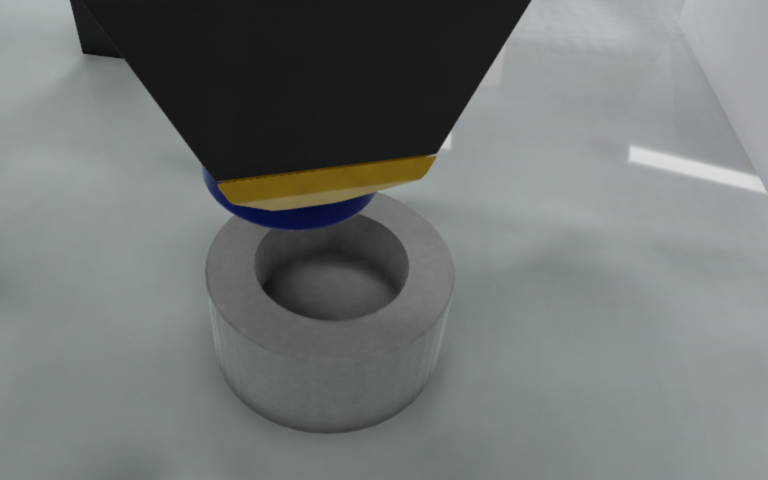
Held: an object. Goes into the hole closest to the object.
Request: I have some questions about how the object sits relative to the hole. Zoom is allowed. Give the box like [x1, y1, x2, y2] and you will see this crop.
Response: [100, 30, 530, 460]
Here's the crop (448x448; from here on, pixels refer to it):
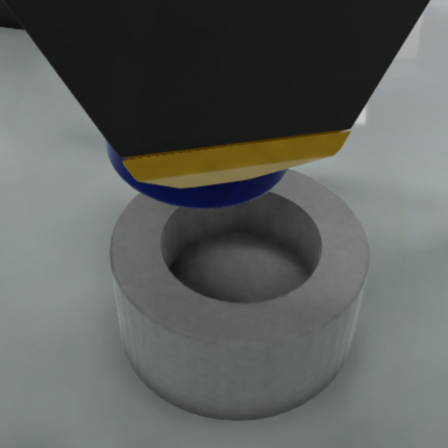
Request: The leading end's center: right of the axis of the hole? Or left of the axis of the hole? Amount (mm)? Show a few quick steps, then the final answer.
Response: Leading end at (200,150), hole at (242,240)
Gap along the axis ≈ 33.0 mm
Pushed straight in, it lands at (201,246)
Its miss has a component of 40.2 px left
Scale that way ≈ 3.65 px/mm
Offset = 40.2 / 3.65 = 11.0 mm
=> left, 11.0 mm
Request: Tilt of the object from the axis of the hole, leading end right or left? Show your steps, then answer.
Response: Leading end at (200,150)
10 mm back along its center line: (202,117)
If it were straight, that would be at (200,116)
The difference has a component of 1.9 px right
At about 4.37 px/mm, that's 1.9 / 4.37 = 0.4 mm
Its top leans asin(0.4 / 10) = 2° that way, so its leading end points left
=> left
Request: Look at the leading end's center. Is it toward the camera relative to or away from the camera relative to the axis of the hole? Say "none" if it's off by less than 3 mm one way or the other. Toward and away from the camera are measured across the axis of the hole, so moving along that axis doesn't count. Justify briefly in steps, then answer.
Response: Leading end at (200,150), hole at (242,240)
Gap along the axis ≈ 33.0 mm
Pushed straight in, it lands at (201,246)
Its miss has a component of 6.3 px toward the camera
Scale that way ≈ 2.6 px/mm
Offset = 6.3 / 2.6 = 2.4 mm
=> none
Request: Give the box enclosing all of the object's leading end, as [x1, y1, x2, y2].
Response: [108, 98, 289, 213]
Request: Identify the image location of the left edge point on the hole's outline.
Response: (160,239)
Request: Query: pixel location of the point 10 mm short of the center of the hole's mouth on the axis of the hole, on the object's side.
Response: (243,214)
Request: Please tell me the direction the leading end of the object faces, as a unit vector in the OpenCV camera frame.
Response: [-0.13, 0.71, 0.69]
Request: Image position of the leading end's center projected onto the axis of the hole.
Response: (246,145)
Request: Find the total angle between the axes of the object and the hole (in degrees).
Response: 3 degrees
